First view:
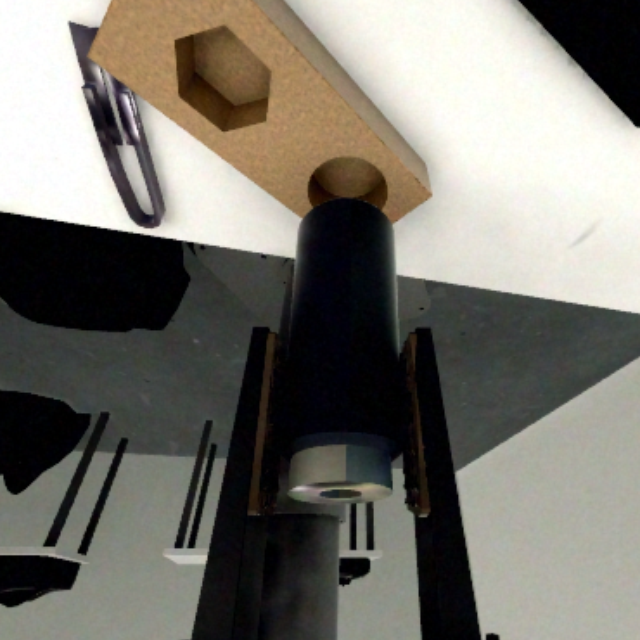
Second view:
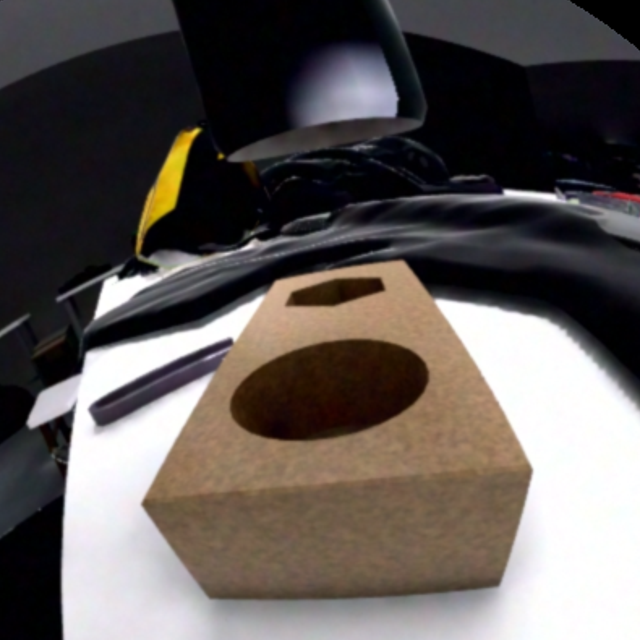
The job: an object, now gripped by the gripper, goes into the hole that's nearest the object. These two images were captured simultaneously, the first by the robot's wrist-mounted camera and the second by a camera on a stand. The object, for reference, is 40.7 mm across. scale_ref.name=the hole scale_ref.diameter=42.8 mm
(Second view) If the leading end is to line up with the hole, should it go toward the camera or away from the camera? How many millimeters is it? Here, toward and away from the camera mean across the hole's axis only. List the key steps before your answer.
The second view: leading end at (324, 138), hole at (326, 379)
The first view: leading end at (346, 234), hole at (347, 193)
Let g be the gap along the axis, d the offset away from the second view's camera, and s the offset to the right in the second view
s ≈ 10.5 mm
In the second view it looks 47.5 mm out along the axis: 0.89 g + 0.45 d - 0.03 s = 47.5
In the first view it looks 16.6 mm out along the axis: 0.57 g - 0.53 d - 0.63 s = 16.6
Solving: g = 49.1 mm, d = 9.1 mm
Answer: toward, 9.1 mm
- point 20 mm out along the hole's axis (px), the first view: (347, 217)
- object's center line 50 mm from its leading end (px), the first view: (345, 332)
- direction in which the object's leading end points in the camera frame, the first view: [-0.02, -0.80, 0.60]
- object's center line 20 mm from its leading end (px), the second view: (297, 52)
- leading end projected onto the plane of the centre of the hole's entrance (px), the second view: (370, 354)
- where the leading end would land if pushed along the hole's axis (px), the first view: (347, 170)
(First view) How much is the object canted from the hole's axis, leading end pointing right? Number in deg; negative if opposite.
0
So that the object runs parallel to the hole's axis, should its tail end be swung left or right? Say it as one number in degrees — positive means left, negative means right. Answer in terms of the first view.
0
